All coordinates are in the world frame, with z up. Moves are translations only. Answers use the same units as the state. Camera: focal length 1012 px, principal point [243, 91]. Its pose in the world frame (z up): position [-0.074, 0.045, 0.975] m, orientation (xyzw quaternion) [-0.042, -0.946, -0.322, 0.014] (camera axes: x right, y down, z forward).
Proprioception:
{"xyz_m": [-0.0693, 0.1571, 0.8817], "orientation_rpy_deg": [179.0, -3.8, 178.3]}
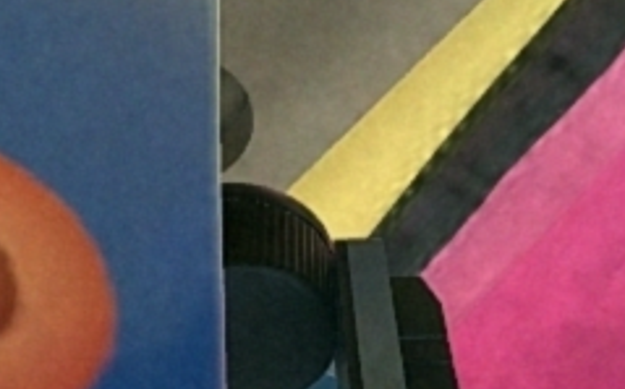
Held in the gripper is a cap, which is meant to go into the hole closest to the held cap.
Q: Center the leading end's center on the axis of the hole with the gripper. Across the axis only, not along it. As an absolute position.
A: [-0.0580, 0.1560, 0.8817]
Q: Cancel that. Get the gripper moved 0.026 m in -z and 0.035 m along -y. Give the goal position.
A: [-0.0693, 0.1221, 0.8557]
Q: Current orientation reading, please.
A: [179.0, -3.8, 178.3]
